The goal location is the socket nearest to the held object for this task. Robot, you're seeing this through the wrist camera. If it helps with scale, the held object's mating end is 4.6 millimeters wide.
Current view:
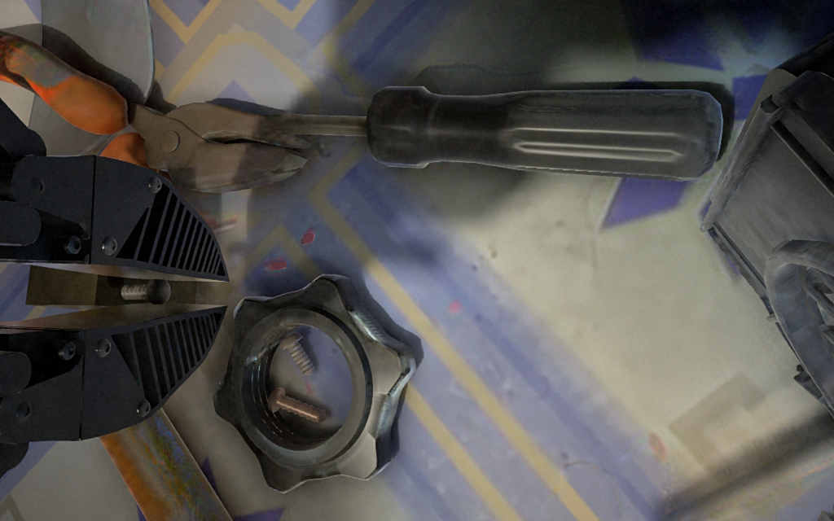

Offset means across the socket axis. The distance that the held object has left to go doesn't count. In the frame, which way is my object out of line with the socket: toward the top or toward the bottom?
bottom
